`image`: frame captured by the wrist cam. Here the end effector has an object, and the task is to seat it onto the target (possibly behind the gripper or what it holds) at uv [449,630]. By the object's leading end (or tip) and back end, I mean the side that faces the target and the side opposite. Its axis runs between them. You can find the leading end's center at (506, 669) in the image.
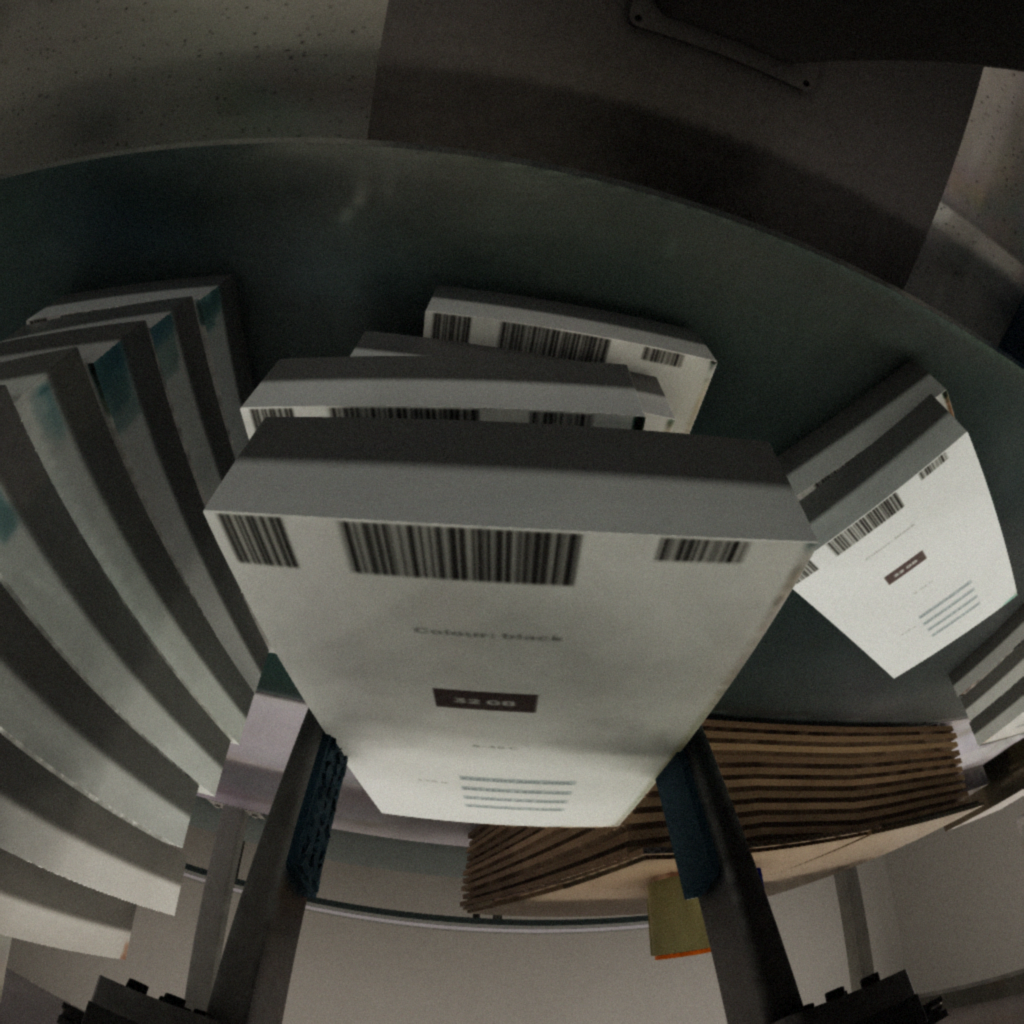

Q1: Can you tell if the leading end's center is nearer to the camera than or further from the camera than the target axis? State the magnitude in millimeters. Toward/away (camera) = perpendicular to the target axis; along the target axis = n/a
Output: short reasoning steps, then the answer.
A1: Leading end at (506, 669), target at (449, 630)
Gap along the axis ≈ 18.6 mm
Pushed straight on, it lands at (507, 614)
Its miss has a component of 20.9 px nearer to the camera
Scale that way ≈ 1.98 px/mm
Offset = 20.9 / 1.98 = 10.6 mm
Answer: Nearer, 10.6 mm

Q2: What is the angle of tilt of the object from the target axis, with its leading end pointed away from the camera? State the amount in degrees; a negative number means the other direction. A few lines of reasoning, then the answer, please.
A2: Leading end at (506, 669)
20 mm back along its center line: (501, 738)
If it were straight, that would be at (504, 738)
The difference has a component of 0.5 px further from the camera
At about 1.61 px/mm, that's 0.5 / 1.61 = 0.3 mm
Its back end leans asin(0.3 / 20) = 1° that way, so its leading end points nearer to the camera
Answer: -1
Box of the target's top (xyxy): [236, 407, 648, 737]
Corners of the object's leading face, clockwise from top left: (264, 416), (769, 441), (615, 769), (391, 756)
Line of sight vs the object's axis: 60 degrees
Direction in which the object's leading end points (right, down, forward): [0.05, -0.68, 0.73]
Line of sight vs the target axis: 55 degrees
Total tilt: 2 degrees
